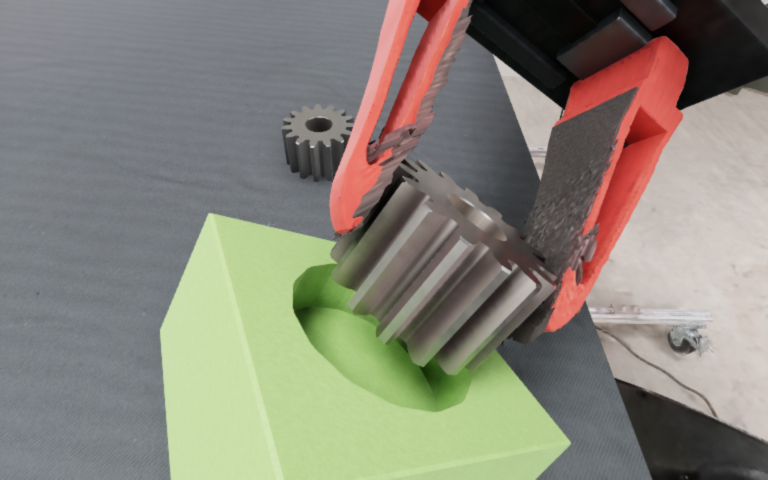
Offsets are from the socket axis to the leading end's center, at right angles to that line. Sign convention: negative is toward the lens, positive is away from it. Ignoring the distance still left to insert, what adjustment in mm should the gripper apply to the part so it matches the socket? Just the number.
-2.3
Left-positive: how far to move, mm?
0.8 mm
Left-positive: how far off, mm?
-0.8 mm
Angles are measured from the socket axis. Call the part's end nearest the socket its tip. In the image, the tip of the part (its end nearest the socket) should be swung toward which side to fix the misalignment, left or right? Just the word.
right
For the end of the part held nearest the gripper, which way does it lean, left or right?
right
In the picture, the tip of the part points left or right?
left
